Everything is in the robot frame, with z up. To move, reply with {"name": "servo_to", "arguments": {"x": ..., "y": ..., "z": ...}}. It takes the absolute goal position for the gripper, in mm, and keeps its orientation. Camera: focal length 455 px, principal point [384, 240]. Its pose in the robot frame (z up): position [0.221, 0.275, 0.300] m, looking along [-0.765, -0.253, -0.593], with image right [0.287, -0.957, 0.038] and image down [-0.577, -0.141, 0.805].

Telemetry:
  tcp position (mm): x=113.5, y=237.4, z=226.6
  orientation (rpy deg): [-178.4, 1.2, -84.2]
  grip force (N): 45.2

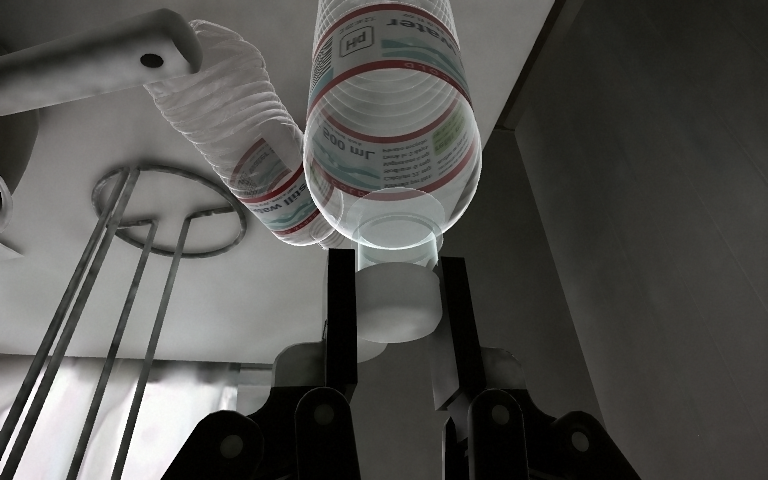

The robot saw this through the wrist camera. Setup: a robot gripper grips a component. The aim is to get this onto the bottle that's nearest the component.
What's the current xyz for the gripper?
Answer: x=113.5, y=237.4, z=226.6

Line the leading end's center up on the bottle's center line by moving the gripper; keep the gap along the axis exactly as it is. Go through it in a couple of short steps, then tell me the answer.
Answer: Now at x=113.5, y=237.4, z=226.6
Move by x=1.1, y=-1.9, z=0.0
x: 113.5 + 1.1 = 114.6
y: 237.4 - 1.9 = 235.5
z: 226.6 + 0.0 = 226.6
So: {"name": "servo_to", "arguments": {"x": 114.6, "y": 235.5, "z": 226.6}}

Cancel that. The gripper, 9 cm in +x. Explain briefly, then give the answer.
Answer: Now at x=113.5, y=237.4, z=226.6
Move by x=90.0, y=0.0, z=0.0
x: 113.5 + 90.0 = 203.5
y: 237.4 + 0.0 = 237.4
z: 226.6 + 0.0 = 226.6
So: {"name": "servo_to", "arguments": {"x": 203.5, "y": 237.4, "z": 226.6}}
